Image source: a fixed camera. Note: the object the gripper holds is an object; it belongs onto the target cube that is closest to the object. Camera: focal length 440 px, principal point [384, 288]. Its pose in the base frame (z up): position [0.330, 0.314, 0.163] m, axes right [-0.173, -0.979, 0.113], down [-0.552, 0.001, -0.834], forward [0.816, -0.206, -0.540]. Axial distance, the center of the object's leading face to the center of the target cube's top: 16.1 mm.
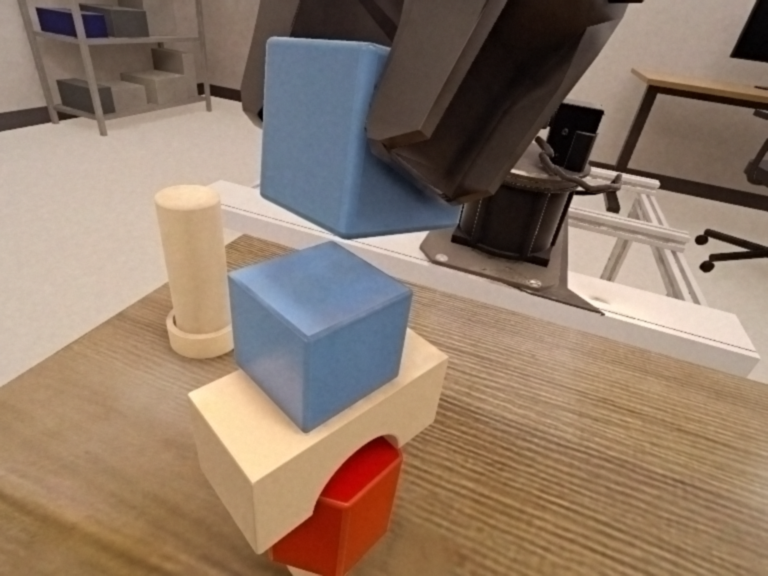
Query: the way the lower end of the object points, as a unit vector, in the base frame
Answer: [-0.15, 0.07, -0.99]

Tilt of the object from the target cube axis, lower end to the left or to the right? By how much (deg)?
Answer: left, 3.1°

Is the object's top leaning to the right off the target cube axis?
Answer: yes

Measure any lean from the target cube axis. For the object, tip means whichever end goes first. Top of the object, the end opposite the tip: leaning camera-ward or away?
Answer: Away

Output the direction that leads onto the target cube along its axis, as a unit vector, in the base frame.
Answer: [0.00, 0.00, -1.00]

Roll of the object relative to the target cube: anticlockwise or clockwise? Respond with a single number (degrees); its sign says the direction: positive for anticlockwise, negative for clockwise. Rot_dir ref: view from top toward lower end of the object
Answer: -2.8

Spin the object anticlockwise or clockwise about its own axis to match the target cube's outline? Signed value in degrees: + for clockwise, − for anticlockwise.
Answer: -2.8

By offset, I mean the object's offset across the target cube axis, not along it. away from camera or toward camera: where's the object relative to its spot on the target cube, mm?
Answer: away from camera, 1 mm

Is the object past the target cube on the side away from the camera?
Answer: Yes

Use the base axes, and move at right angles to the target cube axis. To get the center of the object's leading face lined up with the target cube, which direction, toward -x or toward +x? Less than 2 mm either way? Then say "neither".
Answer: neither

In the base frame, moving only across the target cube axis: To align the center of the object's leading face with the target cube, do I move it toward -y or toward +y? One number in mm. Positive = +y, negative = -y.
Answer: 7
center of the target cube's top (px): [321, 280]
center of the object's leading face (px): [359, 213]
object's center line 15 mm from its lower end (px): [370, 137]
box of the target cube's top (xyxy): [224, 237, 416, 342]
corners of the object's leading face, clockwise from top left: [256, 197], [369, 194], [460, 229], [344, 243]
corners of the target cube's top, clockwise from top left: [224, 271], [332, 237], [416, 290], [306, 342]
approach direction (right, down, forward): [-0.11, 0.83, 0.54]
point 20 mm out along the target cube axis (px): [325, 194]
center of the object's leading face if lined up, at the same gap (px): [324, 213]
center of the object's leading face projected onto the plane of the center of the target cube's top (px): [353, 279]
